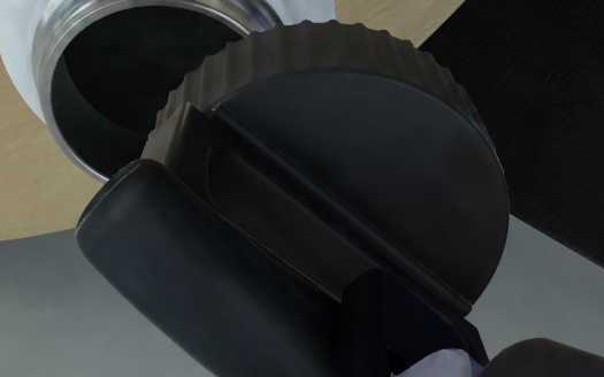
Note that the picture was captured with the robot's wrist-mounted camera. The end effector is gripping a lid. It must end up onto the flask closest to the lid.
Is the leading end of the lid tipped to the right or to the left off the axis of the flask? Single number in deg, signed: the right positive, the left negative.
+1
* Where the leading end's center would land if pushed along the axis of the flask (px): (300, 63)
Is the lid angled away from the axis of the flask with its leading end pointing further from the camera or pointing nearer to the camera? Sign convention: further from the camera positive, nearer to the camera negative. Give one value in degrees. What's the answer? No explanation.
+5
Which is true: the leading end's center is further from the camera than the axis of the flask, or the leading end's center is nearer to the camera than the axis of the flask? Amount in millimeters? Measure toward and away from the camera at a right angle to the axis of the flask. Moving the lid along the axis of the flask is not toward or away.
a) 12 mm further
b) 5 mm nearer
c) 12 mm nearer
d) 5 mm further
c
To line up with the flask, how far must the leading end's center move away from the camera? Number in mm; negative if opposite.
+12
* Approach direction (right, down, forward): [-0.12, -0.68, 0.72]
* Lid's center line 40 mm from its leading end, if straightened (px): (339, 326)
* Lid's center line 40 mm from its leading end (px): (336, 310)
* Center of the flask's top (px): (166, 108)
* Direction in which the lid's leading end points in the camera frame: [-0.10, -0.61, 0.78]
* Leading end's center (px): (318, 182)
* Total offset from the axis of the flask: 34 mm
